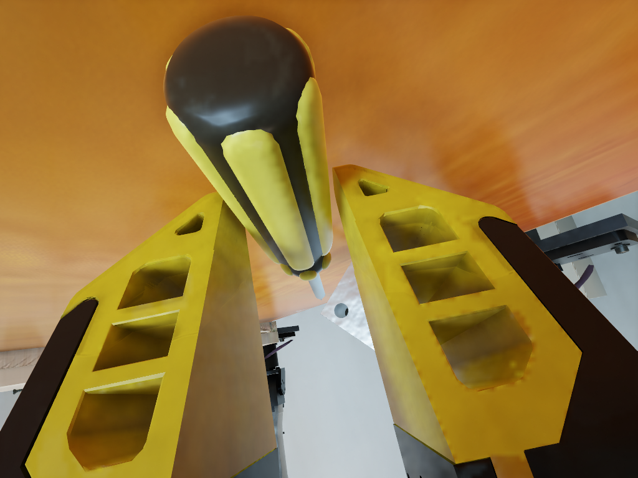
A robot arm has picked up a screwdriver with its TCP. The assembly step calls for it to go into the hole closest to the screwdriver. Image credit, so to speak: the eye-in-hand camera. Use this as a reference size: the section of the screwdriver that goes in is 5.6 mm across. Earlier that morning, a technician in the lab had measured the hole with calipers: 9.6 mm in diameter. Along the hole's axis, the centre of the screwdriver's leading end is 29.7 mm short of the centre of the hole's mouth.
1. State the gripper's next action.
Tilt the screwdriver's back end 12.7 degrees left and 5.2 degrees down in the image, pivoting on its leading end. Move the screwdriver 4 mm right and 5 mm down in the image. Then push it straight in.
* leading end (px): (321, 298)
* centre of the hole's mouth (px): (341, 310)
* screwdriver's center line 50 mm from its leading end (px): (313, 277)
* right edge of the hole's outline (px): (348, 310)
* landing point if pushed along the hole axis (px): (334, 302)
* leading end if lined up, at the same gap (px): (329, 307)
